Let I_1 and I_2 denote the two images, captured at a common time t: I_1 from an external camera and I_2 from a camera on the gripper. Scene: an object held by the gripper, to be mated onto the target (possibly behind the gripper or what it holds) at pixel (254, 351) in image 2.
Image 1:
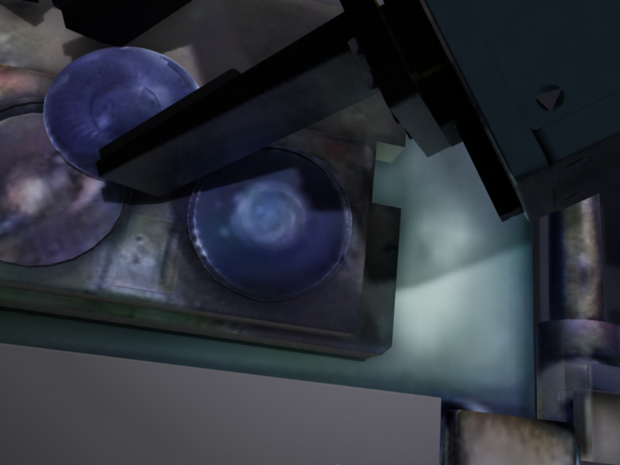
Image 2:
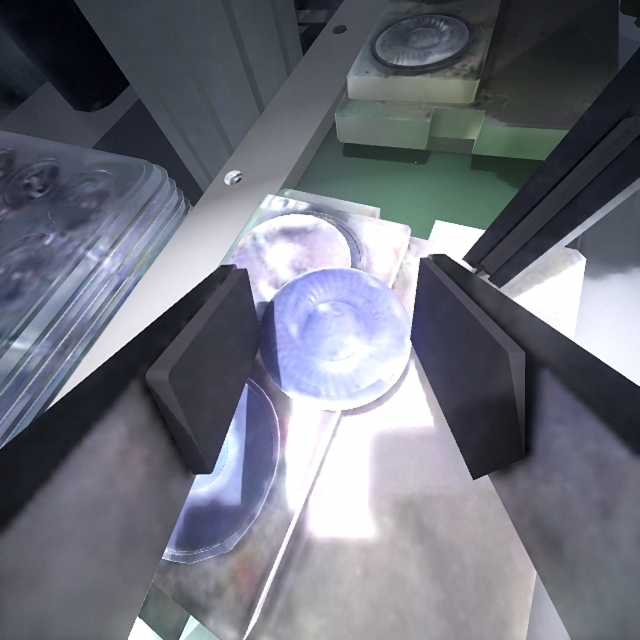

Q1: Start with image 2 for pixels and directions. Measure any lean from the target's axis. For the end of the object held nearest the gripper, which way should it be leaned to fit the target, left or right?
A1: left
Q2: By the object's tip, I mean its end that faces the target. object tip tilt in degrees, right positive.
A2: -5
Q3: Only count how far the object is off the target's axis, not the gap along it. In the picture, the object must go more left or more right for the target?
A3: More left
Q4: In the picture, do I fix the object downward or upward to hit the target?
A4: Fix it downward in the picture.
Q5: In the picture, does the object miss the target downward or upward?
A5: It misses upward in the picture.
